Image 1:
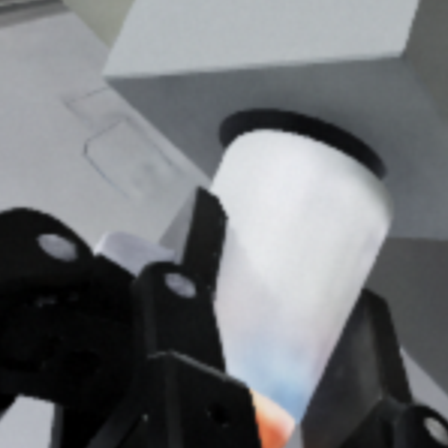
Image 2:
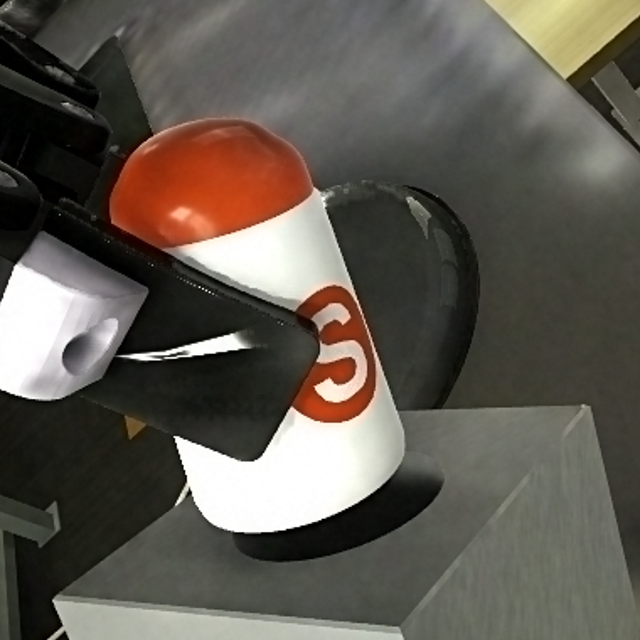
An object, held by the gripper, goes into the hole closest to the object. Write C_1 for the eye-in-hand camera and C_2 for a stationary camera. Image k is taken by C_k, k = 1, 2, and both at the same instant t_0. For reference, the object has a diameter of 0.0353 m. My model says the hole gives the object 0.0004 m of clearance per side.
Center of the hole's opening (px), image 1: (301, 157)
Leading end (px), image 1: (311, 181)
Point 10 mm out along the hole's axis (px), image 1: (287, 200)
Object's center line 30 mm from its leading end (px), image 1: (252, 315)
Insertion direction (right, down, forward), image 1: [0.31, -0.87, 0.39]
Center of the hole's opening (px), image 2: (339, 501)
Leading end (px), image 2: (303, 472)
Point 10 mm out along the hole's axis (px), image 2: (321, 447)
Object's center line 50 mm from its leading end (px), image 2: (207, 182)
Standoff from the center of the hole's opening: 0.6 cm
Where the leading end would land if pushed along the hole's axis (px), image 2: (314, 503)
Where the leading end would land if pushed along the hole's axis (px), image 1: (319, 155)
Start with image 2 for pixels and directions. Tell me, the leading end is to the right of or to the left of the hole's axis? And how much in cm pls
Left, 0.4 cm
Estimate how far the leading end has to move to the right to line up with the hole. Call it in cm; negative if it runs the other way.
+0.4
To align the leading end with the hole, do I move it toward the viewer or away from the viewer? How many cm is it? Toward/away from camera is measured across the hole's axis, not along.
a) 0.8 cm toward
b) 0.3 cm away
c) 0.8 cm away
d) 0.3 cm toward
d
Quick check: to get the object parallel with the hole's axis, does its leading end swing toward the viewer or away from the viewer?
Toward
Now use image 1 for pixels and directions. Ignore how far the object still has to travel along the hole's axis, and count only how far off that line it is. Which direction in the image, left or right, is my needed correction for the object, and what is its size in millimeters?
Left, 3 mm
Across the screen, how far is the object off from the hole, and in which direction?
3 mm to the right
